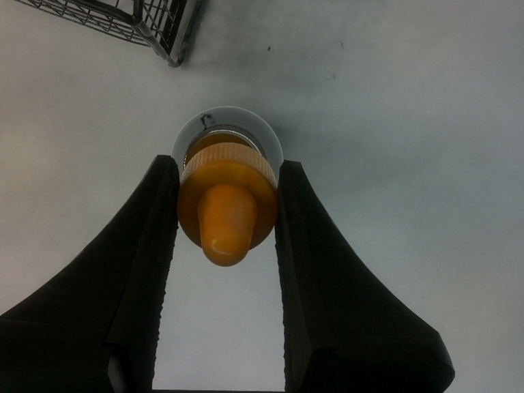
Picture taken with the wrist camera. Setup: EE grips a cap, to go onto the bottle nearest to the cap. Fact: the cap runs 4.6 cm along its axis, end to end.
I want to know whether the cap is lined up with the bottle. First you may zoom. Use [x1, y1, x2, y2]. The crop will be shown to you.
[100, 80, 320, 300]
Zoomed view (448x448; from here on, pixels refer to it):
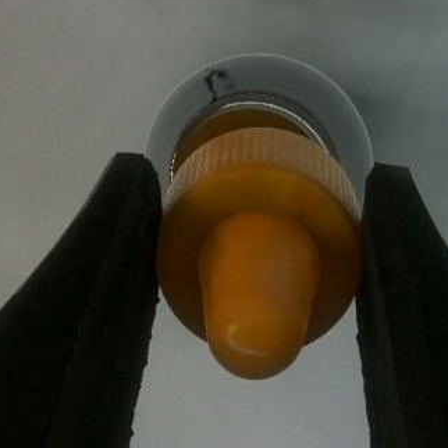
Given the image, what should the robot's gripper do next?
Swing the cap's rear end 14° up in the image, pivoting on its leading end. Shift the cap 2.0 mm left and 5.7 mm up in the image. Then push it straight on.
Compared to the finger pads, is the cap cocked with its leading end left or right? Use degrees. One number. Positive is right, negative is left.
0
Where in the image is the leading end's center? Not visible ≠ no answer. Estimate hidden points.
x=261, y=220
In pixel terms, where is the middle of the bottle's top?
x=250, y=183
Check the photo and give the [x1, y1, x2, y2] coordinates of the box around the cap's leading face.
[164, 126, 358, 308]
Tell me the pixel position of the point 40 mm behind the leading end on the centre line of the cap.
x=256, y=328
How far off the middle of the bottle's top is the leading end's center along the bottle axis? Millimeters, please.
Unclear when looking along the axis: probably 0 to 10 mm. A side view would help.
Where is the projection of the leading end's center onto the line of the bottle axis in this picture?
x=249, y=185
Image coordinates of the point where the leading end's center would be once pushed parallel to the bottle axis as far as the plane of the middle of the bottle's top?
x=262, y=217
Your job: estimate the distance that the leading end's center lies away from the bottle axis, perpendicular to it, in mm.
6.1 mm
